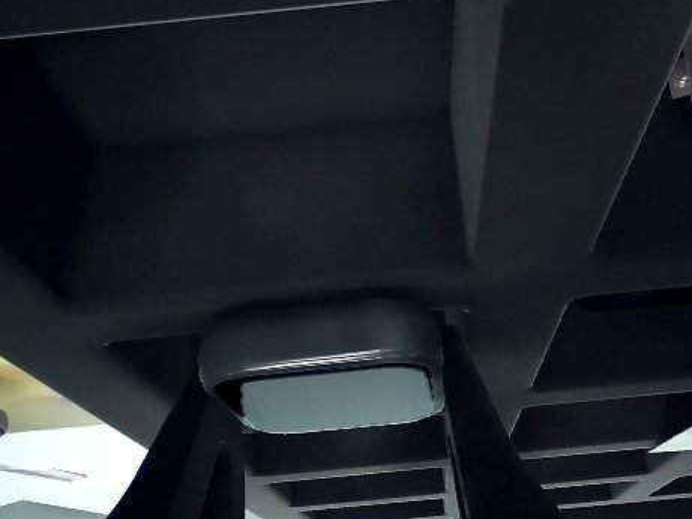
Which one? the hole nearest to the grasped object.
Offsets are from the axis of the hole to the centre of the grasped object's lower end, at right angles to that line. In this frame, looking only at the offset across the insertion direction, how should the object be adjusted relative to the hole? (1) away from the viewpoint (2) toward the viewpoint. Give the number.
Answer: 1

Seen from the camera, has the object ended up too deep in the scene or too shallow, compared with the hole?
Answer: Too shallow

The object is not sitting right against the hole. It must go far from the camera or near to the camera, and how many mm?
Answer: Far from the camera, by 24.7 mm.

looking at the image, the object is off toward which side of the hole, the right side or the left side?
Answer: the right side

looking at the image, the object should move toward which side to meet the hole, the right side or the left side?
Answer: the left side
